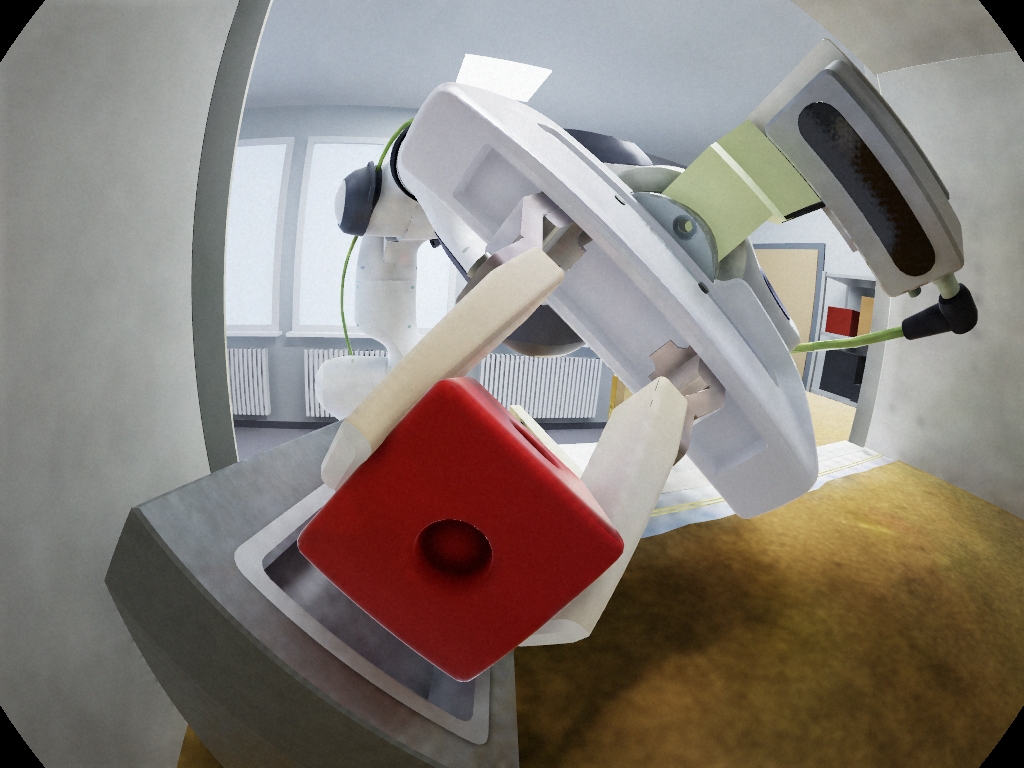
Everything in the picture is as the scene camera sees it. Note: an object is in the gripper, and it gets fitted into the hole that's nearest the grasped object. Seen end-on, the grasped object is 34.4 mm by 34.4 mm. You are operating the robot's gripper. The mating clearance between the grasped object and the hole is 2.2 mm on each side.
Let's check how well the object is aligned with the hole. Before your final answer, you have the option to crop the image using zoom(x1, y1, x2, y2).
zoom(20, 288, 500, 768)
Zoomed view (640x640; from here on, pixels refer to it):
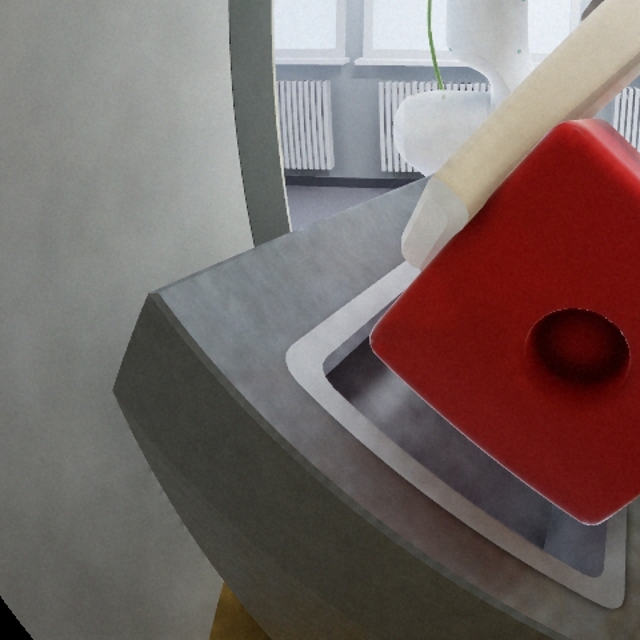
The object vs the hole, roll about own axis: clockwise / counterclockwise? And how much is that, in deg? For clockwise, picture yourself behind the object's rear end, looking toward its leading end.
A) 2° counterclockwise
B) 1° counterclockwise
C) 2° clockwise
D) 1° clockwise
C
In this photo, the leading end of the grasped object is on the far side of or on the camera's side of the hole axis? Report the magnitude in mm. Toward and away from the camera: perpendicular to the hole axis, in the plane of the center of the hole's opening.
far side, 3.0 mm
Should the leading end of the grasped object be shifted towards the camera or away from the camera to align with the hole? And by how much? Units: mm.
towards, 3.0 mm
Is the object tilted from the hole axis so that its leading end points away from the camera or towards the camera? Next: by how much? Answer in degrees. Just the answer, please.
towards, 1°
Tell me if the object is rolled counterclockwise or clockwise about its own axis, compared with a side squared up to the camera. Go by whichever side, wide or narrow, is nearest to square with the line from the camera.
counterclockwise
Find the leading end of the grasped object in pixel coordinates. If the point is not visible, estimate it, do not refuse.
(507, 384)
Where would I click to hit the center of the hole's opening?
(500, 402)
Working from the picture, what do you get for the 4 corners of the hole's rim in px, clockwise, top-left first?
(313, 368), (438, 260), (615, 412), (602, 585)
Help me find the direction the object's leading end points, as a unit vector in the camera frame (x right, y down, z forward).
[-0.69, 0.72, 0.01]
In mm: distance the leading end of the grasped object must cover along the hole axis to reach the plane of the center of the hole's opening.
1.0 mm
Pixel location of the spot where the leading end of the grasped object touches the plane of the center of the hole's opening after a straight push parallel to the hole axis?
(503, 388)
